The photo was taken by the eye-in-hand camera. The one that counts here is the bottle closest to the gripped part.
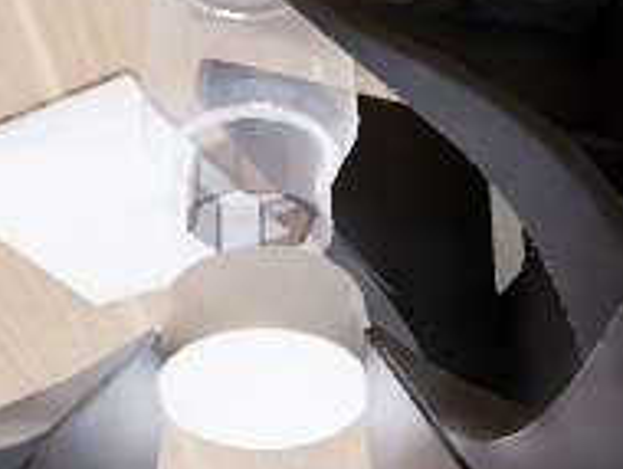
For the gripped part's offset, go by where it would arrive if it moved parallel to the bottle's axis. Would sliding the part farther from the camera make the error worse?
No

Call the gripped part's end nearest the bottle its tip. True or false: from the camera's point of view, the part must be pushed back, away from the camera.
True

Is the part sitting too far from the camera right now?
No

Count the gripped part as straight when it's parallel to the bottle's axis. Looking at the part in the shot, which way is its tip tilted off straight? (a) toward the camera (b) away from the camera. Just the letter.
b

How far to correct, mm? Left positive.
2 mm

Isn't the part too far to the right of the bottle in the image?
Yes
